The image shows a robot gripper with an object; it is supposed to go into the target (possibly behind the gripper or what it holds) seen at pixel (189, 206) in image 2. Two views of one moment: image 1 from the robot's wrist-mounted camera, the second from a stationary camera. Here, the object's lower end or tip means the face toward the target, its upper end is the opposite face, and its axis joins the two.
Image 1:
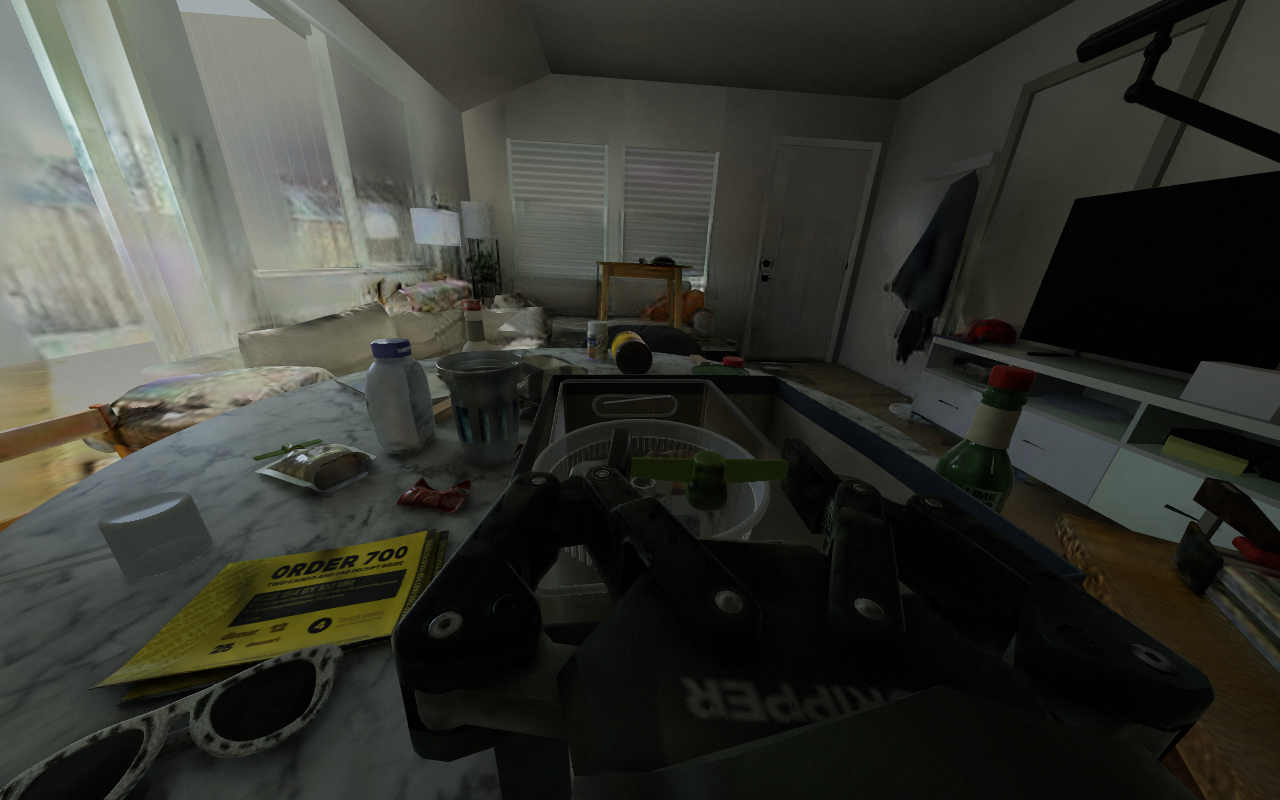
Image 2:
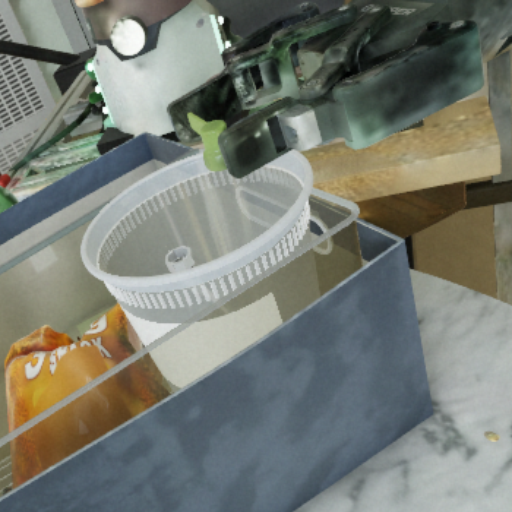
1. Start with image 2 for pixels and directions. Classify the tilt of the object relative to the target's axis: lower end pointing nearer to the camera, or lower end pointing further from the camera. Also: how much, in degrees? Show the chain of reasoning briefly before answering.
If it were straight, the object would be seen about 66° from end-on
It's seen about 64° from end-on
Its upper end leans 66 - 64 = 2° nearer to the camera, so its lower end points further from the camera
=> 2° further

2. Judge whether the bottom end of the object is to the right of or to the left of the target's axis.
Right

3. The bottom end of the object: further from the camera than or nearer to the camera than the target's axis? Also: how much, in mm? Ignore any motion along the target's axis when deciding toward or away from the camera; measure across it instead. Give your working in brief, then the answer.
Image 2: lower end at (223, 164), target at (189, 206)
Image 1: lower end at (705, 501), target at (650, 465)
Let g be the gap along the axis, d the offset away from image 2's camera, and s the offset to the right in image 2
s ≈ 22.3 mm
In image 2 it looks 12.9 mm out along the axis: 0.89 g + 0.45 d - 0.02 s = 12.9
In image 1 it looks 24.4 mm across the axis (right is positive): 0.98 d - 0.19 s = 24.4
Solving: g = 0.2 mm, d = 29.2 mm
=> 29.2 mm further
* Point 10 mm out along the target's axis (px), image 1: (651, 447)
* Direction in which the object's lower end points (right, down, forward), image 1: [-0.02, 0.93, 0.37]
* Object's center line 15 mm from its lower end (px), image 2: (215, 138)
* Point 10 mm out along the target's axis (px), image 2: (182, 188)
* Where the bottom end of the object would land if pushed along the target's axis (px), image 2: (223, 165)
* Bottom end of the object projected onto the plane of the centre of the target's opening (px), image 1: (705, 501)

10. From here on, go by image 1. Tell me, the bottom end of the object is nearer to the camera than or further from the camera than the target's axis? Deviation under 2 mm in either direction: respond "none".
Nearer

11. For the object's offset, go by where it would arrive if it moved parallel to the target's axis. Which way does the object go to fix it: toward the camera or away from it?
Away from the camera, 25.5 mm.
